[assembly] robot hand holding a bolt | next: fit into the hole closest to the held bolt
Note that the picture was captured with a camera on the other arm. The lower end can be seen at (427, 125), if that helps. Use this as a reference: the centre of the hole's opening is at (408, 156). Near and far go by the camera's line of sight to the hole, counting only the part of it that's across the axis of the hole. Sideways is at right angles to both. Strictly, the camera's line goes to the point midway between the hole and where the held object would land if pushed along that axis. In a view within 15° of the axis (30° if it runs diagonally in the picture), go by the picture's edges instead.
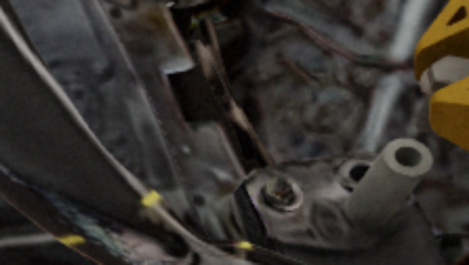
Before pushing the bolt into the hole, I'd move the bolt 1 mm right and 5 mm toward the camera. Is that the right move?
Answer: Not yet. That move goes the wrong way. Swing the bolt's upper end 8 degrees right and 9 degrees away from the camera, pivoting on its lower end. Move the bolt 1 mm right and 5 mm away from the camera. Then push it straight in.
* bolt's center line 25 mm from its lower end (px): (451, 74)
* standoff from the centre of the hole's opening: 20 mm
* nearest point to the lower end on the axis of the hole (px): (438, 117)
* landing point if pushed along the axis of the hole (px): (397, 164)
